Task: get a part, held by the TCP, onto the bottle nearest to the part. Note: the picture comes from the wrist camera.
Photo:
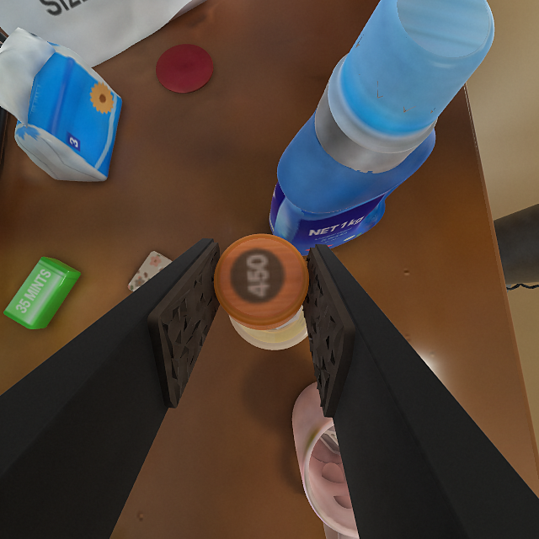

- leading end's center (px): (262, 288)
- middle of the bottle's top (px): (275, 299)
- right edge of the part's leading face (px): (303, 288)
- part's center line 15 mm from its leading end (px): (261, 278)
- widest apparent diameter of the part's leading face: 81 px
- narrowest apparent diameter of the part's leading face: 78 px
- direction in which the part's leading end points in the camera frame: [0.00, 0.31, 0.95]
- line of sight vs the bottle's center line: 2°
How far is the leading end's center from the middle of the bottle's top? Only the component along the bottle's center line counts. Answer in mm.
Unclear when looking along the axis: probably 6 to 17 mm. A side view would settle it.
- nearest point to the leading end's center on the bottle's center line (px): (276, 298)
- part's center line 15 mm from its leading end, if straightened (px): (261, 285)
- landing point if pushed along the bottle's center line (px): (263, 290)
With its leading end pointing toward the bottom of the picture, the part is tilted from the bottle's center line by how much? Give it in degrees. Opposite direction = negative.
+9
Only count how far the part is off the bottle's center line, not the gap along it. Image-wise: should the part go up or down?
Down
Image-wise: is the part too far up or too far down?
Too far up
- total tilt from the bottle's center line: 9°
